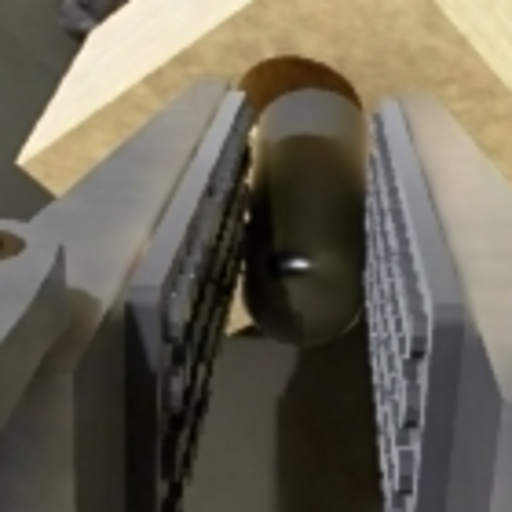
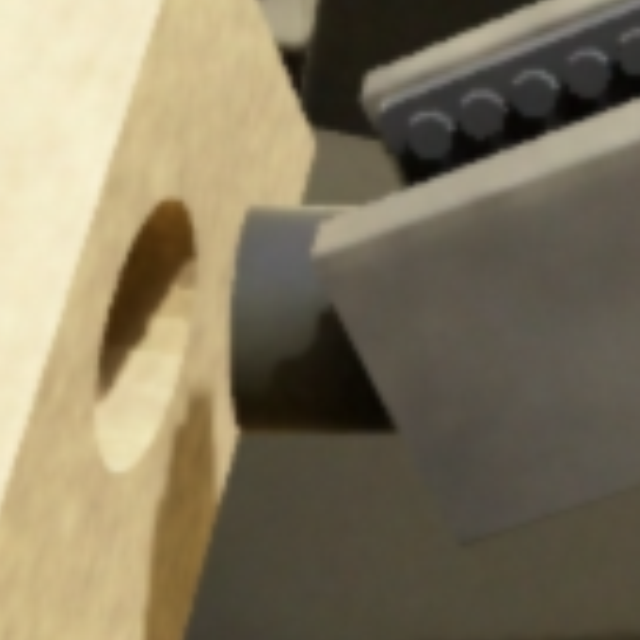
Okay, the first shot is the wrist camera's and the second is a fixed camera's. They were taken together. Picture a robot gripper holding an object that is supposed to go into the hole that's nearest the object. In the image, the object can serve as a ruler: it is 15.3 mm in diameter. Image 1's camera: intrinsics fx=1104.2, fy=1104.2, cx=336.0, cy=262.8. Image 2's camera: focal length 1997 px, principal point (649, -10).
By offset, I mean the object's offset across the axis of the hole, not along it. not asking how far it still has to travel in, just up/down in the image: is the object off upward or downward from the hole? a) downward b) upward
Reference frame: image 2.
b

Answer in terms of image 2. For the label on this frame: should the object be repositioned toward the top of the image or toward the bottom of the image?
Bottom

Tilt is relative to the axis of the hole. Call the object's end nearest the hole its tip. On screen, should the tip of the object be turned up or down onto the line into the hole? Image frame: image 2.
up

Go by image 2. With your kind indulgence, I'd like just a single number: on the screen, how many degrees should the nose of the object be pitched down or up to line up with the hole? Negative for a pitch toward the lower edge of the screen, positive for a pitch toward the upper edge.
+8.7°

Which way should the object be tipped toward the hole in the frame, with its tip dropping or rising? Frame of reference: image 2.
rising

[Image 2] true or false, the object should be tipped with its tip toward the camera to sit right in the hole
false

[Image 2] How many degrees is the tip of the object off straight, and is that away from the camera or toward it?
5.2°, toward the camera

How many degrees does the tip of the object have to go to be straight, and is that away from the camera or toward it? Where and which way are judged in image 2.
5.2°, away from the camera

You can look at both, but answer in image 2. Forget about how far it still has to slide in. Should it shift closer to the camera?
Yes

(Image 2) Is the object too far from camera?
Yes

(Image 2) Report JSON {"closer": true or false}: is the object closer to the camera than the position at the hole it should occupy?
{"closer": false}
